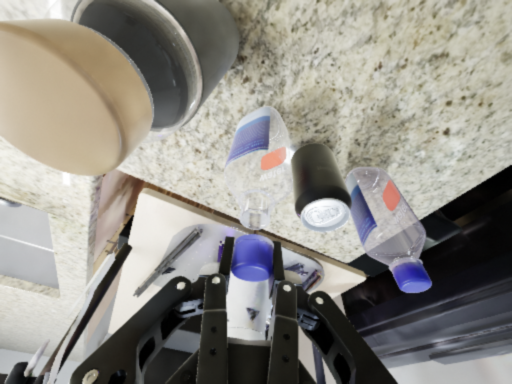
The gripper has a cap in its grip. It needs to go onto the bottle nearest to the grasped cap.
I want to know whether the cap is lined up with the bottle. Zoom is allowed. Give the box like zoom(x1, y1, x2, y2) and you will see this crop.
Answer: zoom(200, 170, 300, 270)
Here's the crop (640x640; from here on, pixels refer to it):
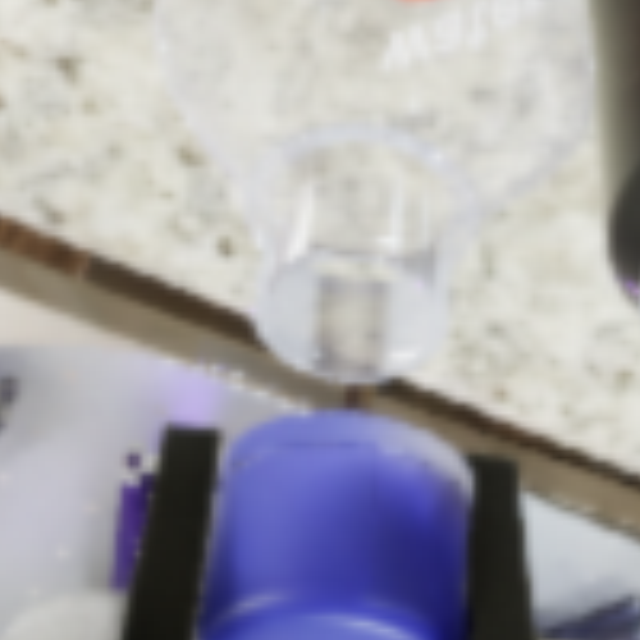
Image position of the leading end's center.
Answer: (346, 480)
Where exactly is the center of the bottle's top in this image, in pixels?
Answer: (350, 318)
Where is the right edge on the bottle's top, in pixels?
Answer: (450, 328)
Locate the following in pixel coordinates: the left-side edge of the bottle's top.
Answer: (251, 309)
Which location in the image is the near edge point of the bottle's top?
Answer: (357, 248)
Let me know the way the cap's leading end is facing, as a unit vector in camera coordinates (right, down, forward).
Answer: [0.08, -0.72, 0.69]
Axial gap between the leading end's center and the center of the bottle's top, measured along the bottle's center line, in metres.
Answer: 0.019 m
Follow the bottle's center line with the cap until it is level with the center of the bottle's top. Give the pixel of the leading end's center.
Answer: (357, 355)
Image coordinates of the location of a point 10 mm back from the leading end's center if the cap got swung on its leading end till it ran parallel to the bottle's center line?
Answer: (340, 552)
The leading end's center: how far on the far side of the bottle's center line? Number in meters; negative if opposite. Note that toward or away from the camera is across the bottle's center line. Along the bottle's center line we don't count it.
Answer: 0.007
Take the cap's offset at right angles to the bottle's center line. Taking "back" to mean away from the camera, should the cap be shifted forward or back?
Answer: forward
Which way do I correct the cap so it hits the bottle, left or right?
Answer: left
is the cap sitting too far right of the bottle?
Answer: yes
